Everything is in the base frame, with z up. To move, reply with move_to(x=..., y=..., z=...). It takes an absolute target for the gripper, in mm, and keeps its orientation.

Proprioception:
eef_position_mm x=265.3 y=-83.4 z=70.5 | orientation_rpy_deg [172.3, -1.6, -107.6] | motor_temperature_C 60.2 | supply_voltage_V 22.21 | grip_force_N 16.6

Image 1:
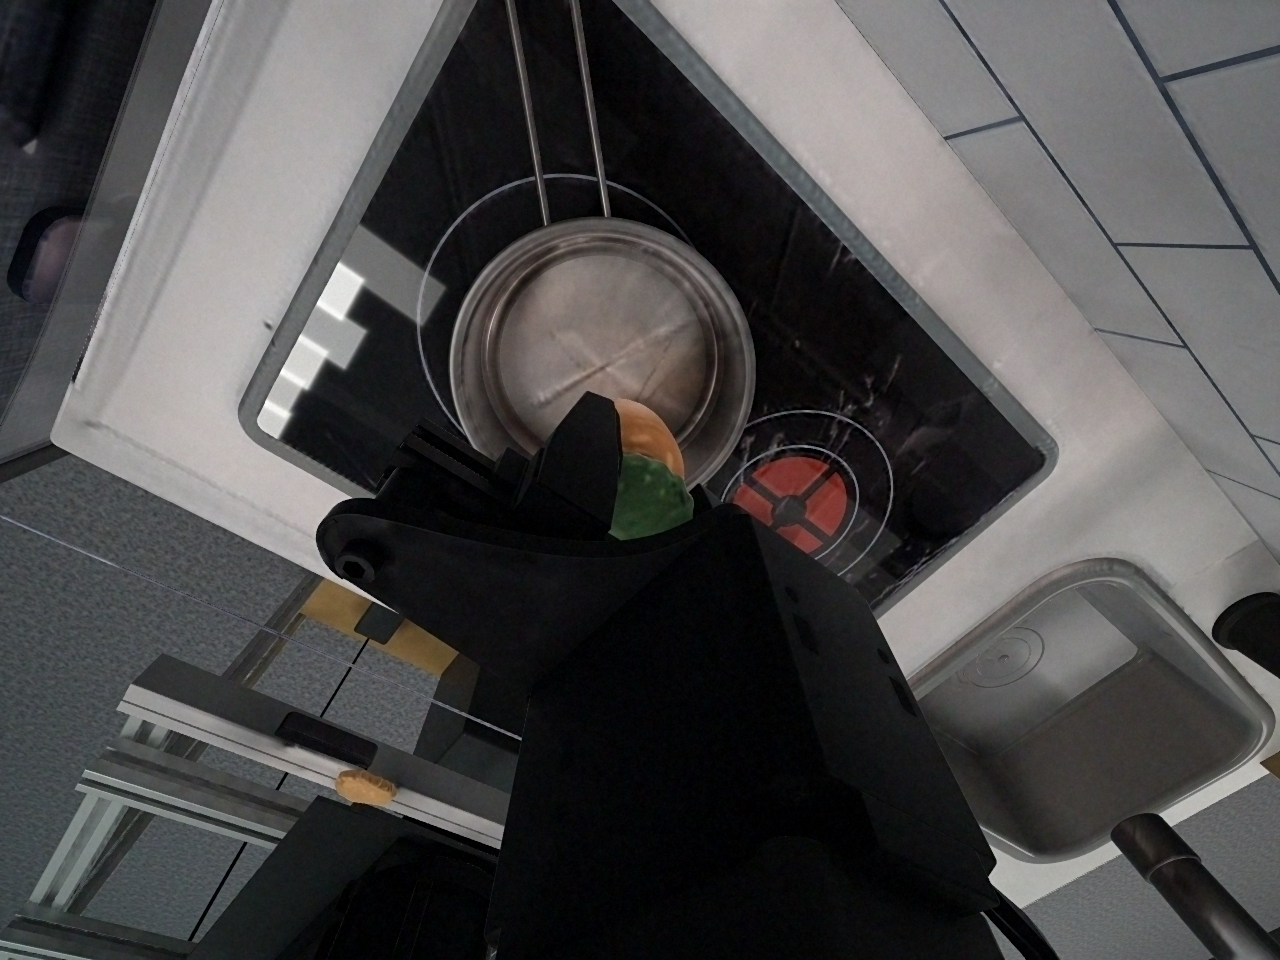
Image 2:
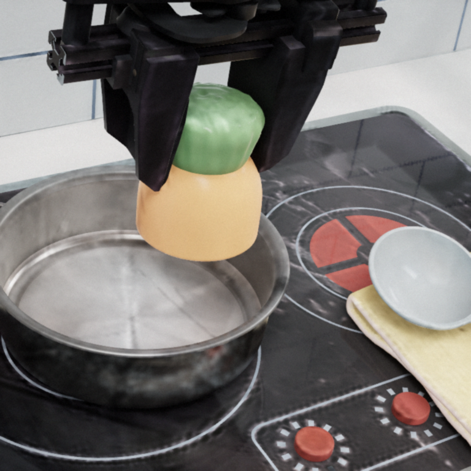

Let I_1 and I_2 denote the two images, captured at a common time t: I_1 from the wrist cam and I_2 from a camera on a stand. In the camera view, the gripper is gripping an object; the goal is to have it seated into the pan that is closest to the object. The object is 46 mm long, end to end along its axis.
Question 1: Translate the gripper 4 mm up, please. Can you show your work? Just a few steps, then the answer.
Now at x=265.3 y=-83.4 z=70.5
Move by x=0.0 y=0.0 z=4.0
x: 265.3 + 0.0 = 265.3
y: -83.4 + 0.0 = -83.4
z: 70.5 + 4.0 = 74.5
Final answer: move_to(x=265.3, y=-83.4, z=74.5)
